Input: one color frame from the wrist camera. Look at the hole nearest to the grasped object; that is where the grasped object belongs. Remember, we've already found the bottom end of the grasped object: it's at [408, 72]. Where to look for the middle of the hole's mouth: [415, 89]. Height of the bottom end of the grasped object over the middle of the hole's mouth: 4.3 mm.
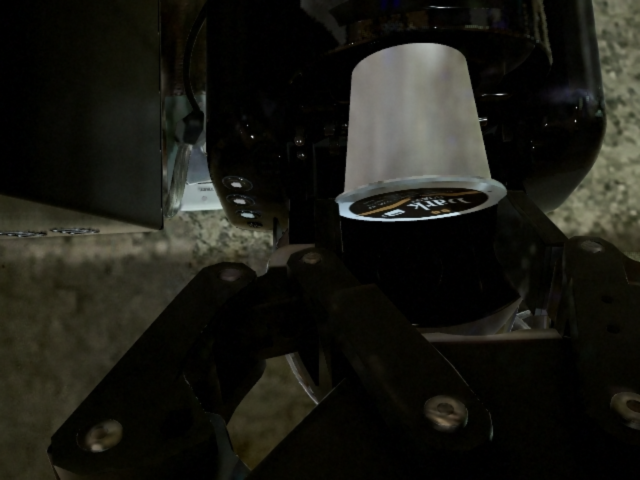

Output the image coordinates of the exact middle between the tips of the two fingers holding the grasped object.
[414, 219]

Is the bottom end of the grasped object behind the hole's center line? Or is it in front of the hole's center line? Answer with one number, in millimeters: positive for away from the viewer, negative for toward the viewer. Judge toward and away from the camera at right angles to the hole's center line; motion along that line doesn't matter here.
-29.5

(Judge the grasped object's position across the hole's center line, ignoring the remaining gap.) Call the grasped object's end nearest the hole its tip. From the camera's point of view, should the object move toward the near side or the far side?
Toward the far side.

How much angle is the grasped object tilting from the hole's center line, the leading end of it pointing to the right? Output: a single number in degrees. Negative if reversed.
-1

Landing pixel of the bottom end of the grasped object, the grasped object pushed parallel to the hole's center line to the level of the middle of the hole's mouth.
[407, 59]

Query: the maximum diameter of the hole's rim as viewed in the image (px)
129

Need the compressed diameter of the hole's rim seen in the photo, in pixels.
43

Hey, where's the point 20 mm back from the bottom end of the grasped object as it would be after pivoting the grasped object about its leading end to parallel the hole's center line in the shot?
[412, 134]

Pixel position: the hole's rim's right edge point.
[480, 82]

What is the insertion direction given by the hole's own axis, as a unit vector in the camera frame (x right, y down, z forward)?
[-0.05, -1.00, 0.07]

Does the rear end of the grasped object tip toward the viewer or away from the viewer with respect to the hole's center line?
toward

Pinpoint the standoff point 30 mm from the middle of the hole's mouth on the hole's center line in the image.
[420, 169]
